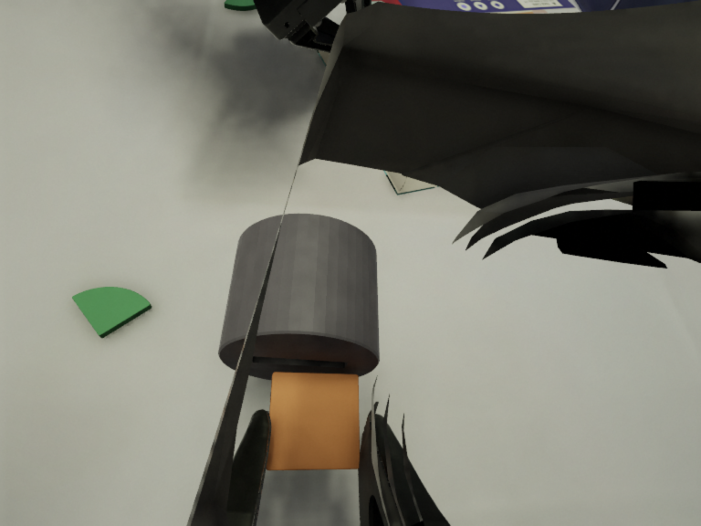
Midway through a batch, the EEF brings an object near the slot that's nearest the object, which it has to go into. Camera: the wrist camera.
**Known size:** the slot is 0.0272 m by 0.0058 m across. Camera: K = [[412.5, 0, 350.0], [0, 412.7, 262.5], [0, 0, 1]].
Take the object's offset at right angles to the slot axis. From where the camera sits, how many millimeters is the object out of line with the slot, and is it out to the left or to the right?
4.8 mm, to the right
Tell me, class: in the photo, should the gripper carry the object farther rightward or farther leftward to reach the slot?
It should carry it farther leftward.
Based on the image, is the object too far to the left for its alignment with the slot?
No
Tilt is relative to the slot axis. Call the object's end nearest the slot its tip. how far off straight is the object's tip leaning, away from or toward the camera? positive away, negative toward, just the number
-6°
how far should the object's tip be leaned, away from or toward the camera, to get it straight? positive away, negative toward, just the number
+6°
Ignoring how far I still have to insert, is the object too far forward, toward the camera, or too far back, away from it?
It's too far back.
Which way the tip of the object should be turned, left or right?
It should be turned to the right.
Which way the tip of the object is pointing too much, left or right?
It points too much to the left.
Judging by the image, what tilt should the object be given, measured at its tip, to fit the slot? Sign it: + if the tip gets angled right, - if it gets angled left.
2°
